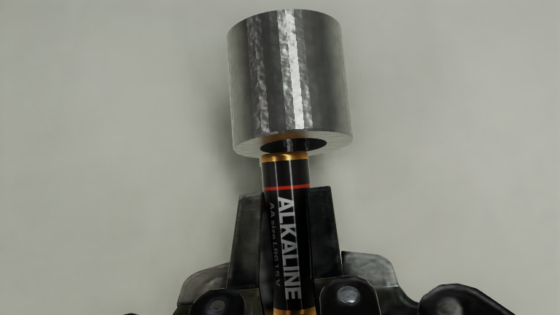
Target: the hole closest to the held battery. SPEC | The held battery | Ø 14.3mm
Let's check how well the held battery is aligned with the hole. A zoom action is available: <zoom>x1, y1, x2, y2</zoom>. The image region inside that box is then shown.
<zoom>160, 35, 440, 315</zoom>
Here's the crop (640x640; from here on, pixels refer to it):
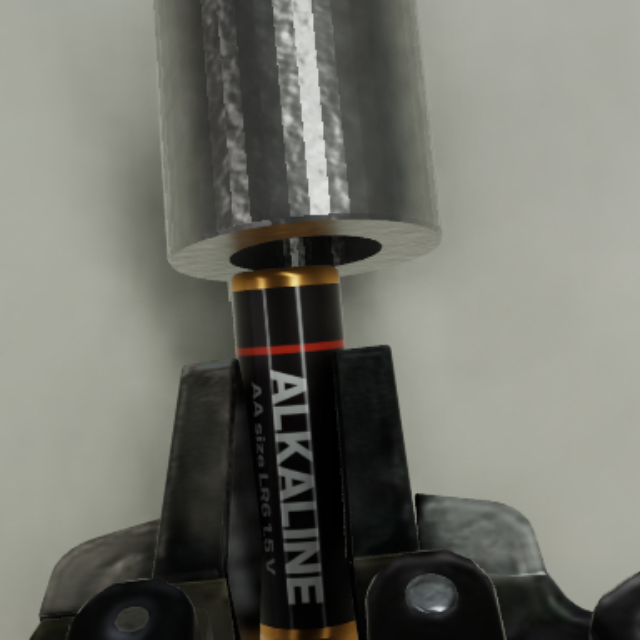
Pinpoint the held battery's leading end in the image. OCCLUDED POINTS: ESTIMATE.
(284, 269)
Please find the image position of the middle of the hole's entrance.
(305, 254)
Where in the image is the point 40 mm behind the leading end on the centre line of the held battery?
(309, 582)
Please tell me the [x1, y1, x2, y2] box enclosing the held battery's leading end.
[229, 264, 338, 274]
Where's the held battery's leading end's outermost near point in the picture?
(283, 267)
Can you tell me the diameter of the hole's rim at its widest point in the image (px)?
153 px
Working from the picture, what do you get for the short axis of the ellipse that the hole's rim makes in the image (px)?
33 px
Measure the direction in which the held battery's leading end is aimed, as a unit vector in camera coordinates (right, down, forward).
[-0.08, -1.00, 0.03]
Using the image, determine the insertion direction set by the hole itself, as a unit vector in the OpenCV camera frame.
[-0.08, -0.98, 0.19]
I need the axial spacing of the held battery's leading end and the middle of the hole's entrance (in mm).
1.4 mm
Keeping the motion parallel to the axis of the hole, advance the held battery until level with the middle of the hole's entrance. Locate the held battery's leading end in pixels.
(283, 259)
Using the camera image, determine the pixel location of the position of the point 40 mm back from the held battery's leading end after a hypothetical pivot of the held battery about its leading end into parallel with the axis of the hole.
(310, 590)
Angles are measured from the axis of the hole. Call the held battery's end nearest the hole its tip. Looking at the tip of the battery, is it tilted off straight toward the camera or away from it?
Toward
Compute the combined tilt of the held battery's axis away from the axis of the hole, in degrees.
10°
